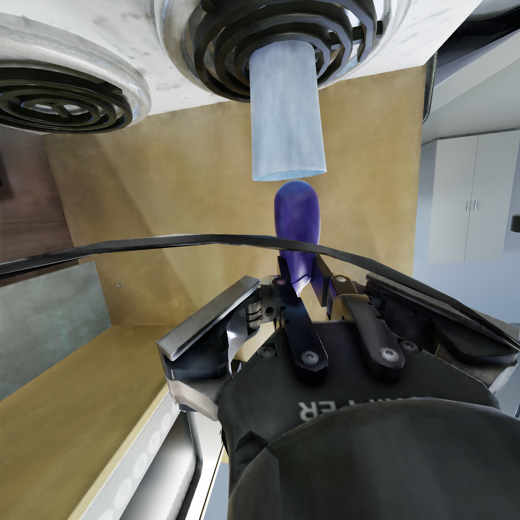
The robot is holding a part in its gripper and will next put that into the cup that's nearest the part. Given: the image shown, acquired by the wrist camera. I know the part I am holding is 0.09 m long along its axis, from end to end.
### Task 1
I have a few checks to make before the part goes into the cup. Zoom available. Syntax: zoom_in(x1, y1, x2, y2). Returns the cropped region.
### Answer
zoom_in(180, 130, 390, 340)
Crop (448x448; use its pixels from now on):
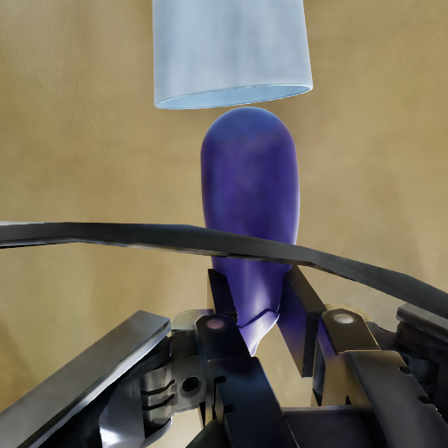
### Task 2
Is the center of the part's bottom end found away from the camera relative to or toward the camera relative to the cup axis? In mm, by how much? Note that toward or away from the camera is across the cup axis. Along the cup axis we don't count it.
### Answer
Unclear from this view: somewhere between 8.0 mm toward and 5.0 mm away. A closer look or another angle would help.
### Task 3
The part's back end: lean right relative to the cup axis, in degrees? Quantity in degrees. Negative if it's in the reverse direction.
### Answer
0
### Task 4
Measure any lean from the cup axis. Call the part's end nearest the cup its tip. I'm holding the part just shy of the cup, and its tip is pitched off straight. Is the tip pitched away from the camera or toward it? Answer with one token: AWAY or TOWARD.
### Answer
TOWARD
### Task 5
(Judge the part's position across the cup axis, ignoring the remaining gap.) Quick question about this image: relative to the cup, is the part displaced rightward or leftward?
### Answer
It's displaced rightward.
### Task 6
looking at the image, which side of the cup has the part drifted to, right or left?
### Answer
right
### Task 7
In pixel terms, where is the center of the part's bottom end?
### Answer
[244, 106]
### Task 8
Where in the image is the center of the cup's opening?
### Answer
[232, 98]
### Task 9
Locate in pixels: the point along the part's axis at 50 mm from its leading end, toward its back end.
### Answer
[251, 261]
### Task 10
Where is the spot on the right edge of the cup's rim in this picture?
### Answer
[309, 89]
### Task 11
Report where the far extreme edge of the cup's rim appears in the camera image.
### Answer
[233, 105]
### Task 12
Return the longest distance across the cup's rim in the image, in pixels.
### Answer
152 px
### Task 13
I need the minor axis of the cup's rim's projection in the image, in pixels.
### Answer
16 px
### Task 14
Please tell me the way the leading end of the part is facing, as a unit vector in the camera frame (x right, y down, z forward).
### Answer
[-0.10, -0.95, -0.31]
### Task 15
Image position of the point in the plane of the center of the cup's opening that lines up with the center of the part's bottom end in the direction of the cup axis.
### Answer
[243, 96]
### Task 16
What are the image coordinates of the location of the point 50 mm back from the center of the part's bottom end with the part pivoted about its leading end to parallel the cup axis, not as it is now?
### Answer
[253, 264]
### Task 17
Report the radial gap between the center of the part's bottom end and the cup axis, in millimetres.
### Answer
3.5 mm
